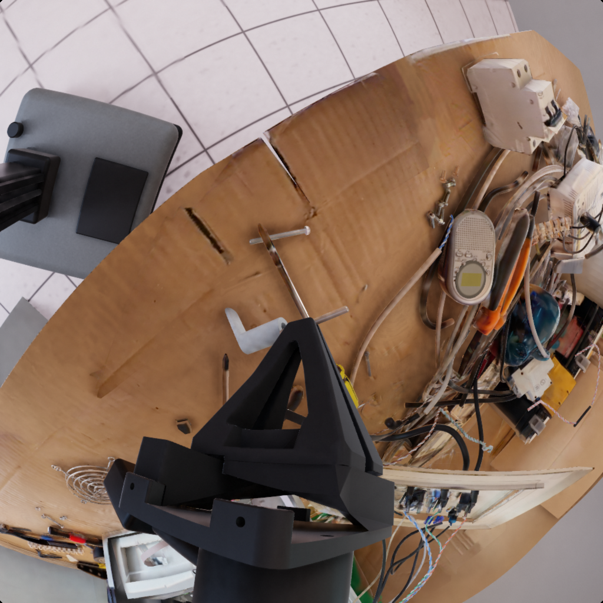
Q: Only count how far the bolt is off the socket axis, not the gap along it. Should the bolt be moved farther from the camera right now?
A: Yes
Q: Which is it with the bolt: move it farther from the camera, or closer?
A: Move it farther from the camera, 8 mm.
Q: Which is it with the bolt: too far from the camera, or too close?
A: Too close to the camera, 8 mm.
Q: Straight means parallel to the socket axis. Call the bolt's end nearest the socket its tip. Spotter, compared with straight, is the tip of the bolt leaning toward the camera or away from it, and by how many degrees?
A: Toward the camera, 4°
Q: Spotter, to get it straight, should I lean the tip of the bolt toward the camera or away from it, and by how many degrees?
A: Away from the camera, 4°
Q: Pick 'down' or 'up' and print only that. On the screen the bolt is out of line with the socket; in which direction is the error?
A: down
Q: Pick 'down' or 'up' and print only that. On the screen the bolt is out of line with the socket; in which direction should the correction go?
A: up
